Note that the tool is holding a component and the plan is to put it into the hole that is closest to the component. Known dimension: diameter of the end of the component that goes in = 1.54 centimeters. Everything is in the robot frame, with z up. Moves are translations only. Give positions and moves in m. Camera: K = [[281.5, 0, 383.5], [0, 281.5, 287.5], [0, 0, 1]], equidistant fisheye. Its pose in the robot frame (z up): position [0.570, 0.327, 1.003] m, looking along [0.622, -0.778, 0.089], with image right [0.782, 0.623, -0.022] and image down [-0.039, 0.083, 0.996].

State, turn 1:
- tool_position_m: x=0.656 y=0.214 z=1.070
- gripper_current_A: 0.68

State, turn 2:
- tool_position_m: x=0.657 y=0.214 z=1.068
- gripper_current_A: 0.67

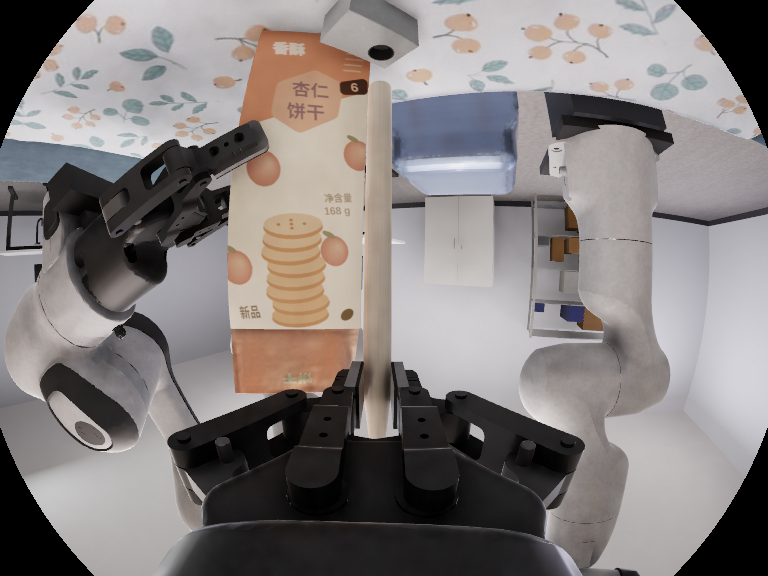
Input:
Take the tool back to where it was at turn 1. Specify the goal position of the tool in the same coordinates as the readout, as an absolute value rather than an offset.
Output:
x=0.656 y=0.214 z=1.070
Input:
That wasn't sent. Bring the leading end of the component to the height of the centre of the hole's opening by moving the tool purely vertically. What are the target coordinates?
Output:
x=0.657 y=0.214 z=1.033
